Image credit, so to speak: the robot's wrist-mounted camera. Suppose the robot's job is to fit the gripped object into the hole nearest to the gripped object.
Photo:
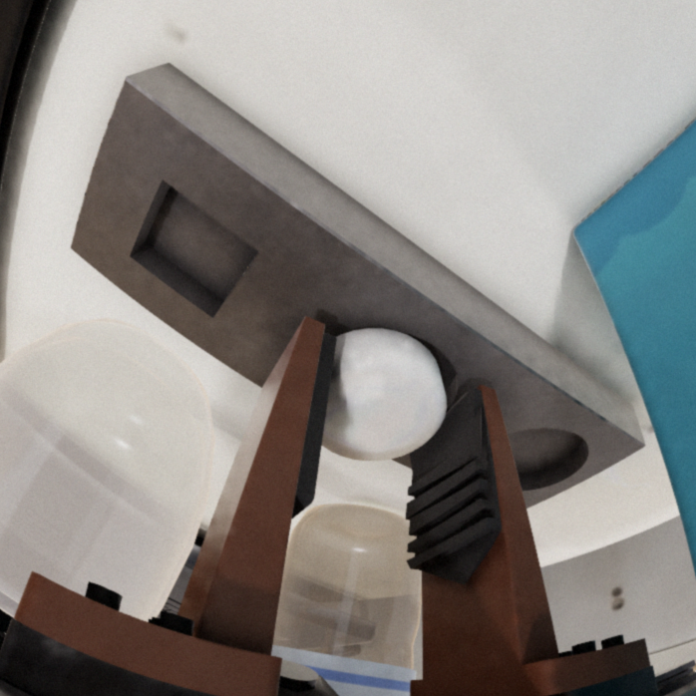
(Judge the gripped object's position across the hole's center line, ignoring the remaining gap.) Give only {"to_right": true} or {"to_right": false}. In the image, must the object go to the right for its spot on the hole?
{"to_right": true}
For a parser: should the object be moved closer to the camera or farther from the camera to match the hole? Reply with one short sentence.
It should be moved farther from the camera.
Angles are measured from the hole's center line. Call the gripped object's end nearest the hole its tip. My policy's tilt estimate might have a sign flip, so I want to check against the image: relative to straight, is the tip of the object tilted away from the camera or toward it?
The tip is tilted away from the camera.
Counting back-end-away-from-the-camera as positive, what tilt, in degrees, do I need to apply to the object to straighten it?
10 degrees
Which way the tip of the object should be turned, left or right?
It should be turned to the right.
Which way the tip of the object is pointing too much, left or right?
It points too much to the left.
